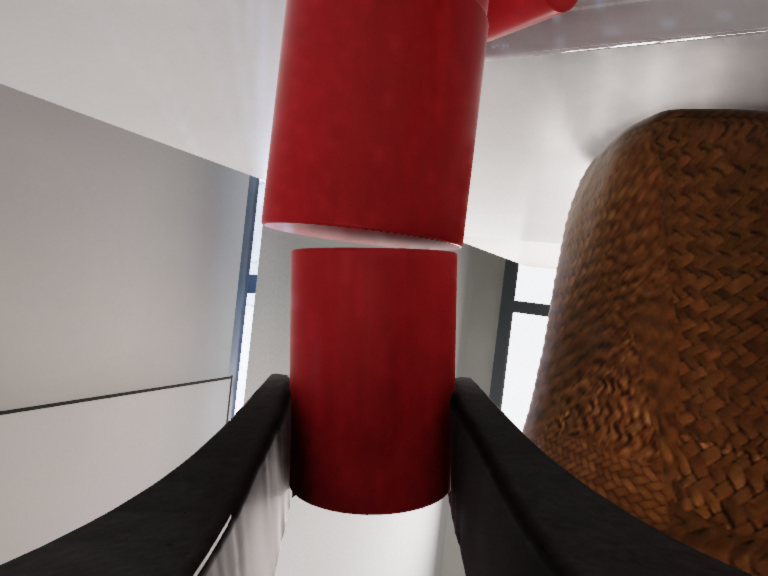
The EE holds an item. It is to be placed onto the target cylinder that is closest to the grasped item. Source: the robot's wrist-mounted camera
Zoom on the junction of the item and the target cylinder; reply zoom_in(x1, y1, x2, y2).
zoom_in(200, 166, 610, 576)
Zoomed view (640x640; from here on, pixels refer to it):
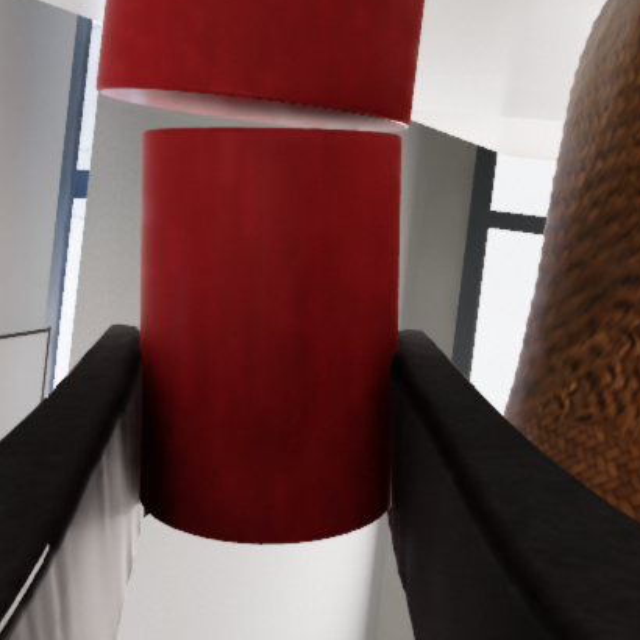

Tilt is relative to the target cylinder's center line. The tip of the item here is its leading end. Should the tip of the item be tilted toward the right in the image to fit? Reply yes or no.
yes

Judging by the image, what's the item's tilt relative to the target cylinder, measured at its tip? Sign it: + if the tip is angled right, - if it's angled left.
-6°

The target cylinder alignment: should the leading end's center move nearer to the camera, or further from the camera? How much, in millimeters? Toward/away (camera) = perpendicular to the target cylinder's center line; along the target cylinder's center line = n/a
Hard to tell from this view: somewhere between 2 mm nearer and 11 mm further. A closer look or another angle would help.

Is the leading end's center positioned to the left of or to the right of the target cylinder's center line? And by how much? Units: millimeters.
3 mm right

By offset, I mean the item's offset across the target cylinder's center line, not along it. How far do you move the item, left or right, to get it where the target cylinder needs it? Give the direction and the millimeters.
3 mm left
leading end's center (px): [272, 133]
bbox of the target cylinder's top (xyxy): [94, 87, 409, 132]
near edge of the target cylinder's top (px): [253, 98]
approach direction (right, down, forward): [0.12, -0.99, -0.02]
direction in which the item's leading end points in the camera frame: [0.02, -1.00, -0.03]
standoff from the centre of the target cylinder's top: 3 mm
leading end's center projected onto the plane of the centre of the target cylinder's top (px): [274, 110]
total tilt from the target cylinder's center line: 6°
